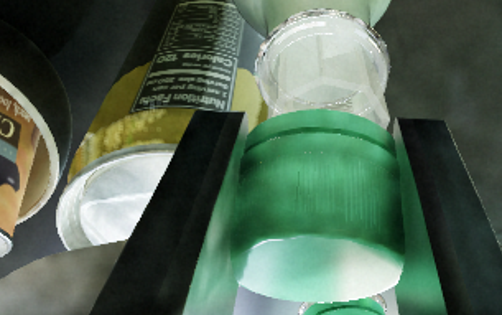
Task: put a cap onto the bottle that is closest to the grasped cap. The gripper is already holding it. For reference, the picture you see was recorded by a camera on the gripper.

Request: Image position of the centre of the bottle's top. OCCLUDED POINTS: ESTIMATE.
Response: [328, 127]

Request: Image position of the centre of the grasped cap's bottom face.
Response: [320, 158]

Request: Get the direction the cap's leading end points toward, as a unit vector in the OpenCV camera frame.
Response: [0.00, -0.73, 0.68]

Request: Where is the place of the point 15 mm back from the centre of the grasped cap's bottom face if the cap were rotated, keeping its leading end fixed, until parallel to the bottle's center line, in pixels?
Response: [326, 236]

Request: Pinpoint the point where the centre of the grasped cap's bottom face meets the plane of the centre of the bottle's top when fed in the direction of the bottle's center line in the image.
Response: [318, 129]

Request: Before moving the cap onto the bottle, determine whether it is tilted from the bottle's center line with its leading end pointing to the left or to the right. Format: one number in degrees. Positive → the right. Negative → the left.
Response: 5

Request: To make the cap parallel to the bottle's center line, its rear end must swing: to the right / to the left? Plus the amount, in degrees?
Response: right, 5 degrees

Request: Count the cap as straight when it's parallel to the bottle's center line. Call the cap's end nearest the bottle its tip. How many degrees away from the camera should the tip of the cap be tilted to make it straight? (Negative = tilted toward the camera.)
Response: 13°

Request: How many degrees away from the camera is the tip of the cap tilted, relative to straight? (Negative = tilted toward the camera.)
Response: -13°

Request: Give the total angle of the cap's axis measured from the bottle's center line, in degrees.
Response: 14 degrees
